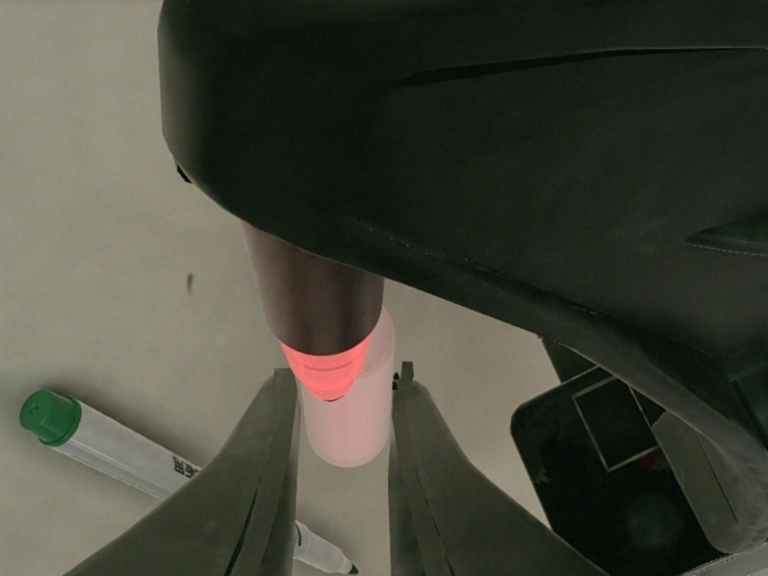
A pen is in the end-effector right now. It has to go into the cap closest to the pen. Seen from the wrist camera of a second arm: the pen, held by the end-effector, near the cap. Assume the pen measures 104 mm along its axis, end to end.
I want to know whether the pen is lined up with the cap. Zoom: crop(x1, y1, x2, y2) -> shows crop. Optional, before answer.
crop(160, 206, 530, 576)
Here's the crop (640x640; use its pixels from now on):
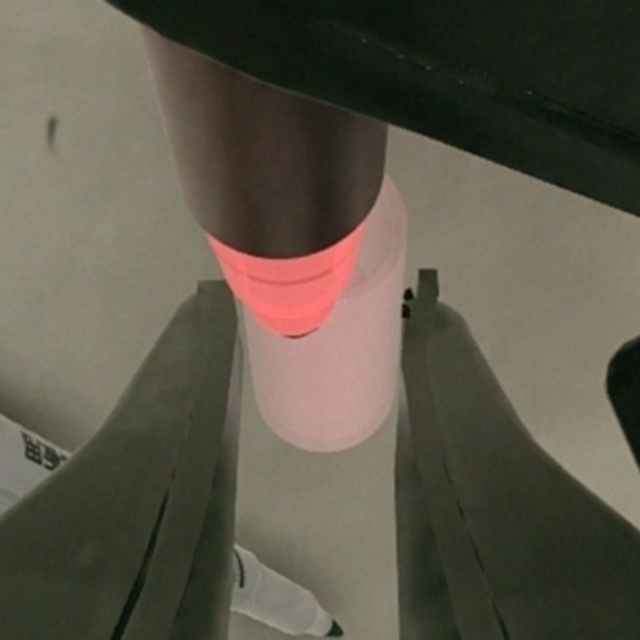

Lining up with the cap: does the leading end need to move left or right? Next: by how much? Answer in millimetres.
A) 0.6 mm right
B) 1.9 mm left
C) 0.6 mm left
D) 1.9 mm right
D

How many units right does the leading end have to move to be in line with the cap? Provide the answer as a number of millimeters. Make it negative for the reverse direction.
1.9

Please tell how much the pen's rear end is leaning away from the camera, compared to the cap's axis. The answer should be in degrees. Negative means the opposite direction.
0.3

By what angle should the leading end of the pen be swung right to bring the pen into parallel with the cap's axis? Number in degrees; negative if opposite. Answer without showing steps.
0.1

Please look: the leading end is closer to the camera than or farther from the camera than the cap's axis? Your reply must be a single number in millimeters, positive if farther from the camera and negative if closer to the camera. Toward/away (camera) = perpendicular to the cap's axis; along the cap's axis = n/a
-7.8

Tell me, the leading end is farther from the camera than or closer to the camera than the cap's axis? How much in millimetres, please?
Closer, 7.8 mm

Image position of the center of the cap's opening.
[319, 223]

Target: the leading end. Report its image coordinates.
[298, 323]

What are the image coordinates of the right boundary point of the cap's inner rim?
[395, 218]

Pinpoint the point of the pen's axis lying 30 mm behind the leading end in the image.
[284, 136]

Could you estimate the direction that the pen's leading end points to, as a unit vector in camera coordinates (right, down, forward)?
[-0.03, 0.43, 0.90]

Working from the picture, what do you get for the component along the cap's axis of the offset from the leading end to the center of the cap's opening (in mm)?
0.9 mm

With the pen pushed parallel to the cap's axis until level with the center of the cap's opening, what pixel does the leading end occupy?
[298, 328]

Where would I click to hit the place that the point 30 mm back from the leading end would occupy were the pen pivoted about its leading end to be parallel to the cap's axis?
[283, 138]

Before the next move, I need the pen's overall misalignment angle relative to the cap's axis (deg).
0.3°

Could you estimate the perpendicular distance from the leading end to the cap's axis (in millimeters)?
8.0 mm
